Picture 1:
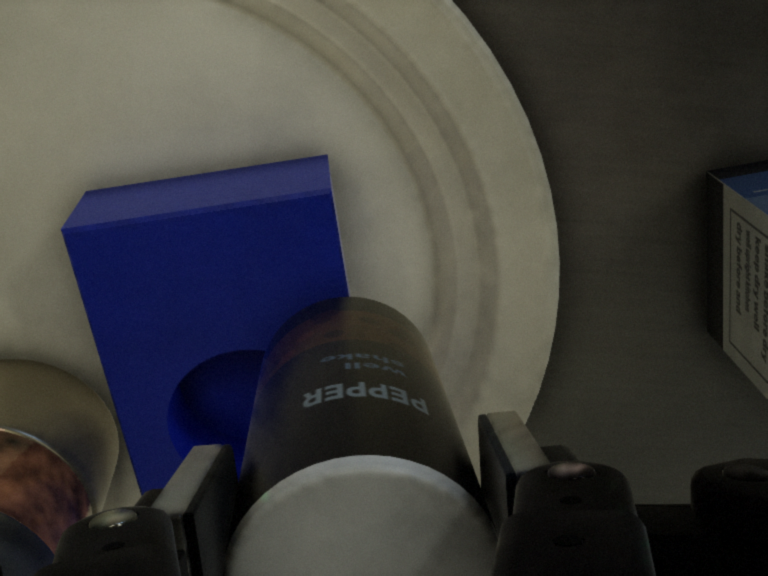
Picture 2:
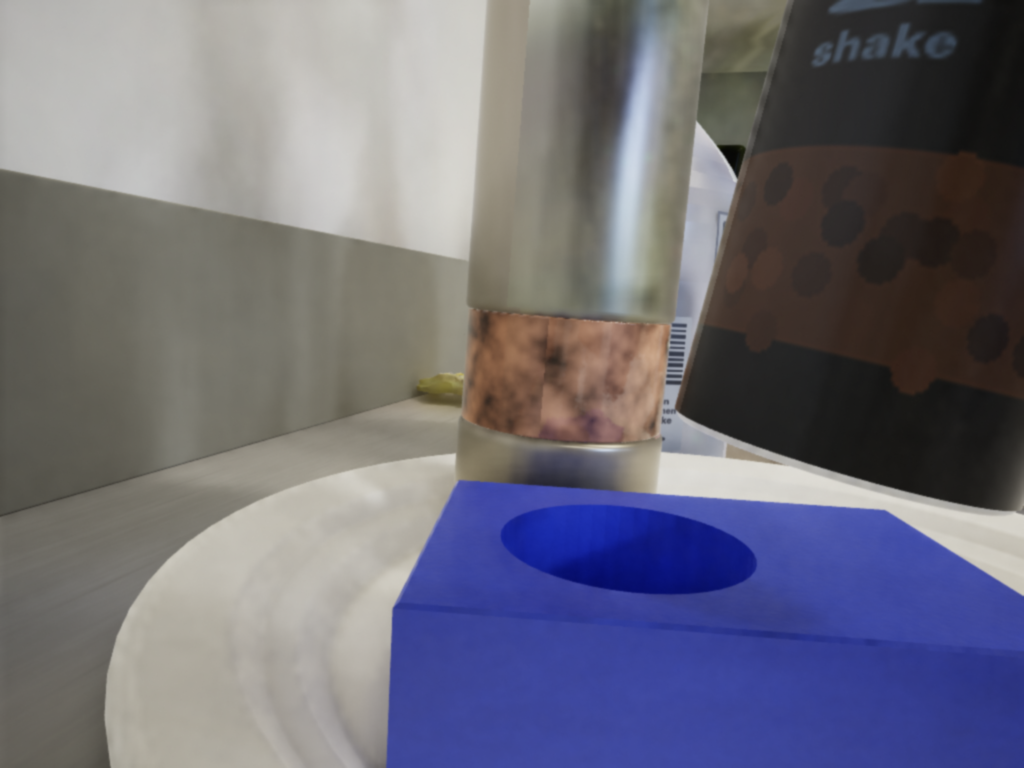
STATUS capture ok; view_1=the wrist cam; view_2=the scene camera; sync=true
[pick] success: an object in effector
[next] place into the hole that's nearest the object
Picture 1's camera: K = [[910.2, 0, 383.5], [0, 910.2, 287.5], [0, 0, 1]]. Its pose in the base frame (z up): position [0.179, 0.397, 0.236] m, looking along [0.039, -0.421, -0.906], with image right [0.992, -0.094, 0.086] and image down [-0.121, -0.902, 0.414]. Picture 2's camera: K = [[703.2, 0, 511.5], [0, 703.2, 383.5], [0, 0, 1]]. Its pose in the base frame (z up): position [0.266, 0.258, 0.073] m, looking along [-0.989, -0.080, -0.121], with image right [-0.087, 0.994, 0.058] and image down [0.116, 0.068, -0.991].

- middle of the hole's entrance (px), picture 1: [250, 421]
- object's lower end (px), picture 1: [347, 379]
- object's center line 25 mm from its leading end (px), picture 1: [351, 422]
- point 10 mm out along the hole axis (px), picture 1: [248, 443]
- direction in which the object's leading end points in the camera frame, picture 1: [-0.07, -0.25, 0.97]
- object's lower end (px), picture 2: [830, 457]
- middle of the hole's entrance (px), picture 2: [625, 541]
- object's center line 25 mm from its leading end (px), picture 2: [891, 259]
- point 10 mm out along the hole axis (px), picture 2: [629, 484]
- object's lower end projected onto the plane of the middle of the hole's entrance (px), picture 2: [810, 626]
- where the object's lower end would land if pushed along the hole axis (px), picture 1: [343, 334]

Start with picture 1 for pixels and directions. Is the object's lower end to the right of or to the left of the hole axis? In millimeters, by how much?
23.6 mm right

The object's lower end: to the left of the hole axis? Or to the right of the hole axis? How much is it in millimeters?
23.6 mm right

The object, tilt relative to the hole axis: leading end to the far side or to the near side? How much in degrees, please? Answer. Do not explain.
10° to the far side

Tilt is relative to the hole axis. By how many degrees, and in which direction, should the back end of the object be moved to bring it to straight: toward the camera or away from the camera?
10°, away from the camera

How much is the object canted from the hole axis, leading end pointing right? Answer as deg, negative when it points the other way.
2

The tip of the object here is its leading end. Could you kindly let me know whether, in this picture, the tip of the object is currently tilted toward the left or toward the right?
The tip is tilted toward the right.

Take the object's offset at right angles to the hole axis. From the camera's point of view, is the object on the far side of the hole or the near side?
The near side

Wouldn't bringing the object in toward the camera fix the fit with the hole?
No

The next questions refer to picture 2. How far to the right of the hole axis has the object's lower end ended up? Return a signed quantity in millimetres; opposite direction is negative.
27.0

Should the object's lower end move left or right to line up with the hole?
left
